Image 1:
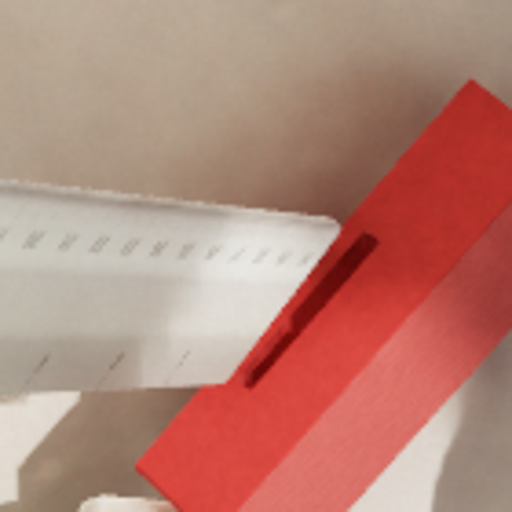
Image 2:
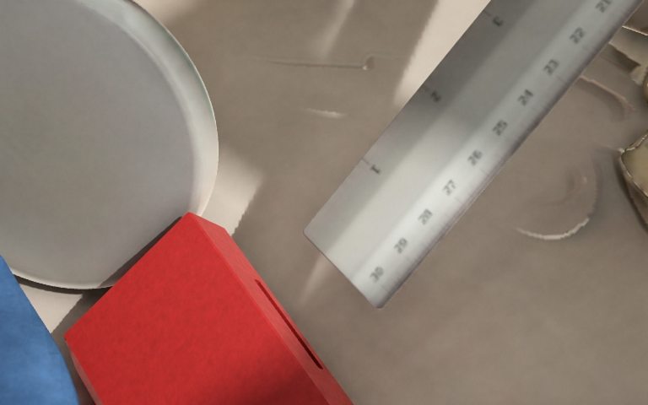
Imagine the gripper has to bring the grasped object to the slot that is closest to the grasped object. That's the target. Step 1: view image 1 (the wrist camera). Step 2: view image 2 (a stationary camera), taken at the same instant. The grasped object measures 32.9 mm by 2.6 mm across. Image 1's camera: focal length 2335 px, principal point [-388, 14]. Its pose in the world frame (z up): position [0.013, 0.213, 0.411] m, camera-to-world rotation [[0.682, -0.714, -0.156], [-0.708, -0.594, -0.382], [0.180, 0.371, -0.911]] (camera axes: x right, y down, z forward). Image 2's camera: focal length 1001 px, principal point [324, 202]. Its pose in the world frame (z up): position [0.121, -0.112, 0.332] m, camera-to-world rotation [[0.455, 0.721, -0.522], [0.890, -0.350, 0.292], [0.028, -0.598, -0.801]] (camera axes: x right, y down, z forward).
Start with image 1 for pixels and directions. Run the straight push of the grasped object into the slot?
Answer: No. Swing the grasped object's rear end 7° up in the image, pivoting on its leading end. Turn it 2° clockwise, as seen from its rear end. Move the grasped object 2.3 mm away from the camera. Then slide it straight in.
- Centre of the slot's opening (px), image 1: [307, 311]
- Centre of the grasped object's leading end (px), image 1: [278, 302]
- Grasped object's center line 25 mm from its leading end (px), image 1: [222, 300]
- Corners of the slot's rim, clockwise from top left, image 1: [365, 229], [380, 242], [250, 391], [235, 378]
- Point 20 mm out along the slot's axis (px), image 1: [268, 295]
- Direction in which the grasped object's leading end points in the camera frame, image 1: [0.58, 0.11, 0.81]
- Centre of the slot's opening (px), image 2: [287, 322]
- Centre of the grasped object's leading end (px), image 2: [339, 271]
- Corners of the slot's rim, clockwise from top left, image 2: [253, 278], [259, 280], [324, 369], [318, 368]
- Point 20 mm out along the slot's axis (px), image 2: [339, 274]
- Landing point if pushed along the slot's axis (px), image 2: [284, 322]
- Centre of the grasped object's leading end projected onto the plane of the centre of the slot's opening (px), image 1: [319, 317]
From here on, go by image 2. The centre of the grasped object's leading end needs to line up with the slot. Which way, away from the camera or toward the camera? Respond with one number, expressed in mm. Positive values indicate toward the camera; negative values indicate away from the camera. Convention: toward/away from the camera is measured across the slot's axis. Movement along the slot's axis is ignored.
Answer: -2.2
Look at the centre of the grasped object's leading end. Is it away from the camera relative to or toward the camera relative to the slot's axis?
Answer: Toward
